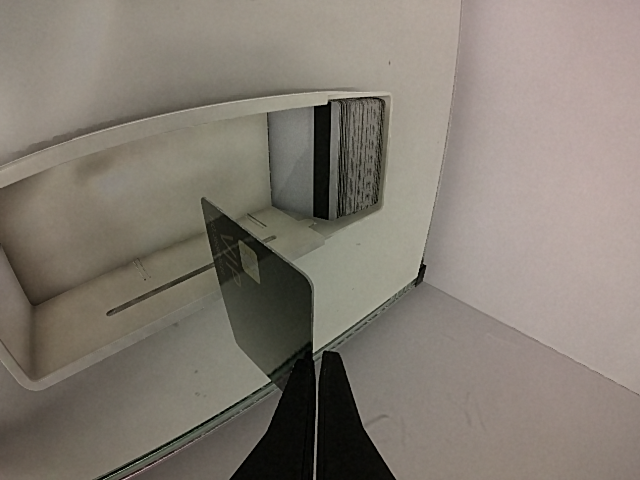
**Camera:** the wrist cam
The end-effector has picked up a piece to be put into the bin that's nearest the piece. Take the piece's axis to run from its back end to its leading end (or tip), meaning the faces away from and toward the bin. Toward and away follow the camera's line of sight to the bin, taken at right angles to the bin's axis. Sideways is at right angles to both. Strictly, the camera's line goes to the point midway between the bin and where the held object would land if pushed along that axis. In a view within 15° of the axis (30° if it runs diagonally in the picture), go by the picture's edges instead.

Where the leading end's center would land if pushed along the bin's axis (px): (187, 253)
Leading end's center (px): (220, 285)
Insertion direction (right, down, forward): [-0.70, -0.37, 0.60]
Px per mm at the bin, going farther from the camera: 1.6
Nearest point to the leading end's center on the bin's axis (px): (276, 227)
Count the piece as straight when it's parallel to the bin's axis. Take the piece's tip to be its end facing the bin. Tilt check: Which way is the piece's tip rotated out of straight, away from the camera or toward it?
The tip is rotated 5° toward the camera.
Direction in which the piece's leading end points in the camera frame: [-0.71, -0.45, 0.55]
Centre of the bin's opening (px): (236, 204)
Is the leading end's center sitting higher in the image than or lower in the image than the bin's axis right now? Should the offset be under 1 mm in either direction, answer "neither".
Lower
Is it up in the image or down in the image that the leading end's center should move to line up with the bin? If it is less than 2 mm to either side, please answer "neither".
Up
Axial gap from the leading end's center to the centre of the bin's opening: 33 mm
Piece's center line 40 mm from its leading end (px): (283, 347)
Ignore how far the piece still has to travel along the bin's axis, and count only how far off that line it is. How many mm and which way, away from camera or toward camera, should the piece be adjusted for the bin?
6 mm away from the camera.
